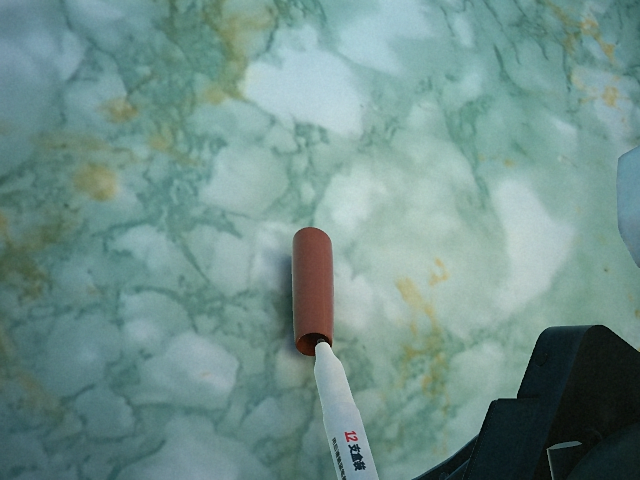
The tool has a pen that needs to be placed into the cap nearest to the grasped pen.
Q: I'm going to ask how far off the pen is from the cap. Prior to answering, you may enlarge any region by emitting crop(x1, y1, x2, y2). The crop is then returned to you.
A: crop(260, 260, 410, 410)
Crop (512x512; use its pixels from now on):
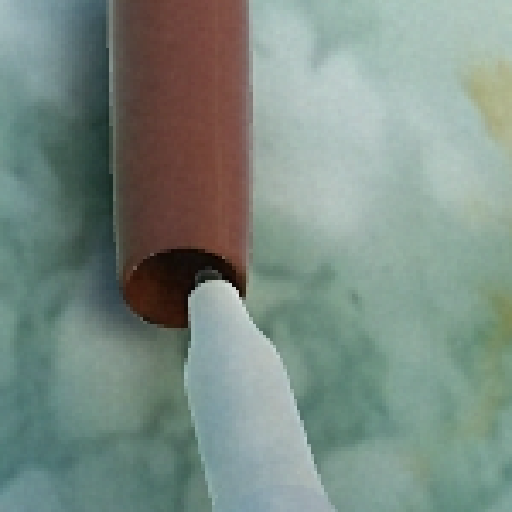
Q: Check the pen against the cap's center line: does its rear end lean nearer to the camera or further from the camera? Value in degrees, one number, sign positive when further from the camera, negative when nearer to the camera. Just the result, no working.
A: -8
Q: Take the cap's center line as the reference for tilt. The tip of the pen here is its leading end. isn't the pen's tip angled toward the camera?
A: no
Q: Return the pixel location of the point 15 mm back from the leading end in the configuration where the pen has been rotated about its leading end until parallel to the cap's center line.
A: (208, 408)
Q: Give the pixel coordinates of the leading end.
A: (205, 272)
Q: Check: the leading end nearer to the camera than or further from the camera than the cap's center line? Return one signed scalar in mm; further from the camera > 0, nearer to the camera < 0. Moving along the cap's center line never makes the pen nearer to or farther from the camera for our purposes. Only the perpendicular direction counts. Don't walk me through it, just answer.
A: -5
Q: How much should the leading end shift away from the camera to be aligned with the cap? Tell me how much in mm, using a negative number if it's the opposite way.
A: 5
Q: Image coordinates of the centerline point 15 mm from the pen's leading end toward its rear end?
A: (237, 388)
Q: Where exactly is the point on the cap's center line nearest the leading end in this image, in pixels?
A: (184, 310)
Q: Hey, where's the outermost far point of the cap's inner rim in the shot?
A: (184, 326)
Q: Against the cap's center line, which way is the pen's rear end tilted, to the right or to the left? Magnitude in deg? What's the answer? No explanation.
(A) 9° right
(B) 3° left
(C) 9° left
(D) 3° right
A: A
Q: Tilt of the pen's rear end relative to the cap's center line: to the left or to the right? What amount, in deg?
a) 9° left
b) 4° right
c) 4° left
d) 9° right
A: d
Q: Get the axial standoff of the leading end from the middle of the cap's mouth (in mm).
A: 3
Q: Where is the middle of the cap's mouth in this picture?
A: (183, 288)
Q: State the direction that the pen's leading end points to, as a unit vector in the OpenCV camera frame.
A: [-0.17, -0.58, 0.79]
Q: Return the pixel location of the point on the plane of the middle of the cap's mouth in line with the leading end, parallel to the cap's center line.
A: (205, 249)
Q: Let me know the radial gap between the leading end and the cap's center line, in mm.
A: 5
